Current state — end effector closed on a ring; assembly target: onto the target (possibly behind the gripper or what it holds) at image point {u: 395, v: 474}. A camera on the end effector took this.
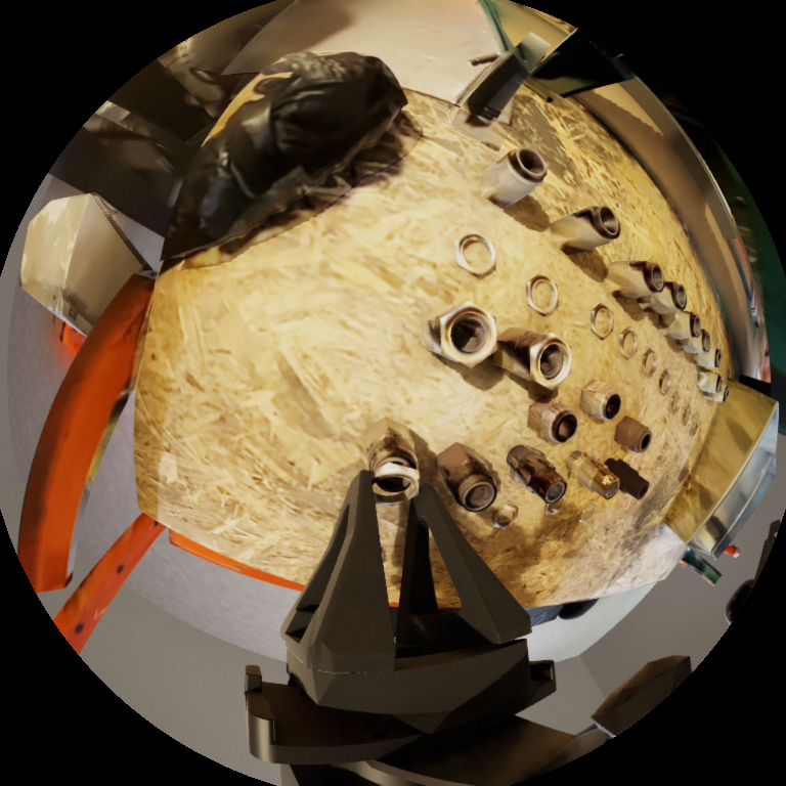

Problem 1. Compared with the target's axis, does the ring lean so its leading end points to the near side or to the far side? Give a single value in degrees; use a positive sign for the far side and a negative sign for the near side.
-19
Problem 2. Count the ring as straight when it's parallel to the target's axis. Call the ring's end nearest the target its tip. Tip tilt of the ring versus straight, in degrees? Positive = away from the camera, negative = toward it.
-19°
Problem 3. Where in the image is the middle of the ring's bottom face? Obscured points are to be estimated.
(390, 483)
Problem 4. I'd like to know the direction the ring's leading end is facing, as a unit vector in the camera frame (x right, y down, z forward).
[-0.12, -0.55, 0.83]
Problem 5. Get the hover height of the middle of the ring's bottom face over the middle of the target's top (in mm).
7.6 mm
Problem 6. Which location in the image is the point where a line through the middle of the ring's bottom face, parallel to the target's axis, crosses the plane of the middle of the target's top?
(388, 475)
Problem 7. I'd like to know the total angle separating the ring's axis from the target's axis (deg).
19 degrees
